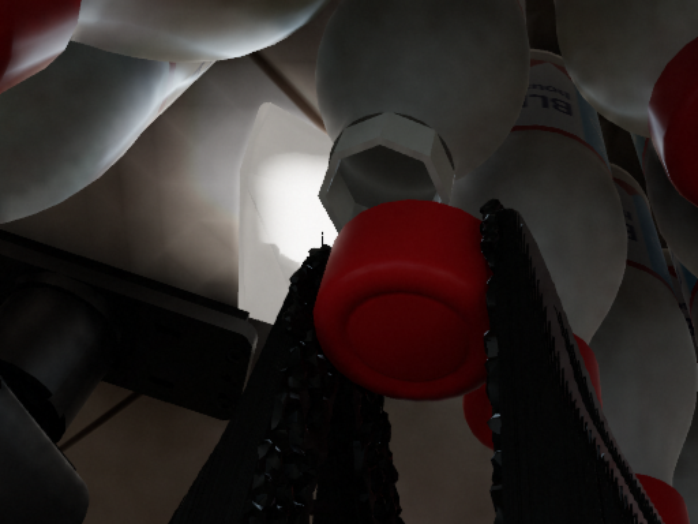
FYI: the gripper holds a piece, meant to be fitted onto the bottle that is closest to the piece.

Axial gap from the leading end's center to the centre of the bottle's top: 20 mm
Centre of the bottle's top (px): (382, 198)
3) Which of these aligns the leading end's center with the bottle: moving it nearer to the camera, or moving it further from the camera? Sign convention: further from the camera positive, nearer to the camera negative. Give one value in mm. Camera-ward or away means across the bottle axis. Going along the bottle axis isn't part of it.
-1
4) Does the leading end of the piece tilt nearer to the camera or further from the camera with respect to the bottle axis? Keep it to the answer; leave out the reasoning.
Nearer
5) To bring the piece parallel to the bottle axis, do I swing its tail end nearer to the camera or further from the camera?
Nearer
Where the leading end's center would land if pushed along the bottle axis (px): (431, 213)
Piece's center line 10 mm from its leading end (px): (411, 320)
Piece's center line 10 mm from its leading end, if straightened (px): (412, 315)
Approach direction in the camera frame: [0.19, -0.56, 0.80]
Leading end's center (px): (419, 276)
